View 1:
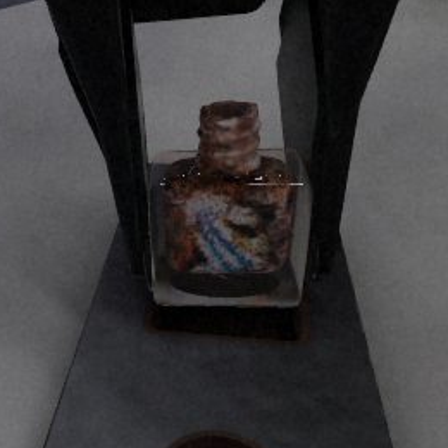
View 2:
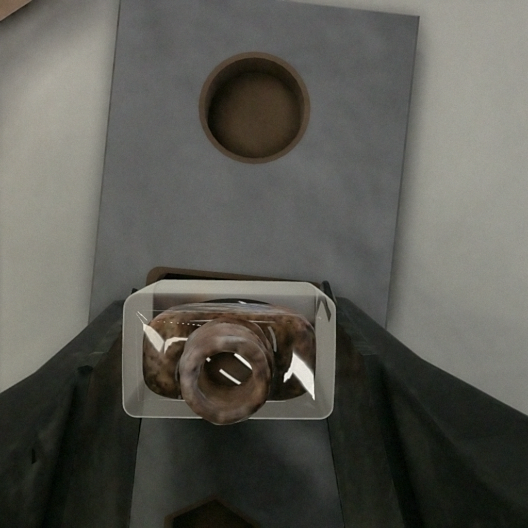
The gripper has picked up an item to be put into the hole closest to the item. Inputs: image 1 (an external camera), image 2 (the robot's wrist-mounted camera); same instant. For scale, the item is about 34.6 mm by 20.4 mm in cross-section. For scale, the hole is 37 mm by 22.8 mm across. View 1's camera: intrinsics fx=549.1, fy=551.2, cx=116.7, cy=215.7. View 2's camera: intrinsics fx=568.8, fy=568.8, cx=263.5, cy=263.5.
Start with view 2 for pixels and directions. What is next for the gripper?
Twist the item 5 degrees clockwise, as seen from its rear end. Shift the item 1.6 mm down in the image. Then slide it straight in.
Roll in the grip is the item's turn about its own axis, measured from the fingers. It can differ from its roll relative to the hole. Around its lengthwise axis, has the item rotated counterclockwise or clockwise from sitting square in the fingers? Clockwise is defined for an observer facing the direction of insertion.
Clockwise
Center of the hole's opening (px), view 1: (225, 303)
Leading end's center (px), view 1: (223, 283)
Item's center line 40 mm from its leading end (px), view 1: (228, 133)
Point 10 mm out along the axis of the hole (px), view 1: (226, 273)
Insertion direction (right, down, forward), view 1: [0.08, 0.84, 0.54]
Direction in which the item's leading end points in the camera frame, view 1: [0.08, 0.85, 0.52]
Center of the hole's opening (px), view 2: (232, 329)
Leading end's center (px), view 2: (234, 327)
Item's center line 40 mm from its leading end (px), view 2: (226, 371)
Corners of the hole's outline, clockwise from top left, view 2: (156, 271), (317, 287), (307, 386), (146, 371)
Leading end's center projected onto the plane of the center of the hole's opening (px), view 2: (235, 322)
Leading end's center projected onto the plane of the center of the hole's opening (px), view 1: (223, 308)
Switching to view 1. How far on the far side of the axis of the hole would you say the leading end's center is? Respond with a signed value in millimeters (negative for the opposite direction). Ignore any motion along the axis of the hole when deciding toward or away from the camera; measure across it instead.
-1.6
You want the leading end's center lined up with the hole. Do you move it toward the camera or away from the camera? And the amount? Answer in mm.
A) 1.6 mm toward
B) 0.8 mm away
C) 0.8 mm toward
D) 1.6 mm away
D
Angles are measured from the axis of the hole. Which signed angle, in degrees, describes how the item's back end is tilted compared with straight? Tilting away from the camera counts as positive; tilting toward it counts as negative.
+2°
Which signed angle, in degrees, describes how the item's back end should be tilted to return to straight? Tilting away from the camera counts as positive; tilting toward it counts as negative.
-2°
